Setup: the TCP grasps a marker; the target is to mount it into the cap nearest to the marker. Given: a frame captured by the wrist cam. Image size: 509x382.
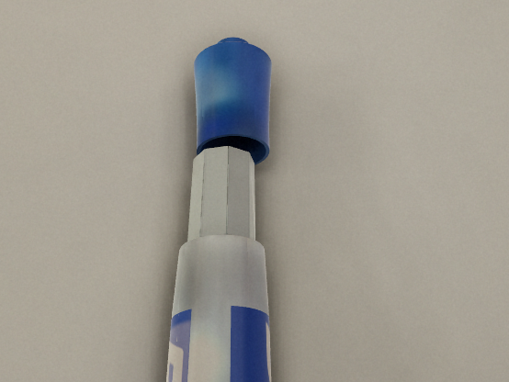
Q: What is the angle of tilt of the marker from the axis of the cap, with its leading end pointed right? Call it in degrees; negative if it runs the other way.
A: 1
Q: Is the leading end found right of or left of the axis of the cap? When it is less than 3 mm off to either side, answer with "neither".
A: neither
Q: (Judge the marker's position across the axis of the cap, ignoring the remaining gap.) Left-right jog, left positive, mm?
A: -1.9 mm
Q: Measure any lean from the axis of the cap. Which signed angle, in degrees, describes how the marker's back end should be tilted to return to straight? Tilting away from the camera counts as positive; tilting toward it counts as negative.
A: +2°
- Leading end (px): (224, 161)
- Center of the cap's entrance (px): (233, 152)
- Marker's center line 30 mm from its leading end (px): (220, 315)
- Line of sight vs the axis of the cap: 62°
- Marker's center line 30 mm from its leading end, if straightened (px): (222, 317)
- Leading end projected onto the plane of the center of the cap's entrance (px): (224, 151)
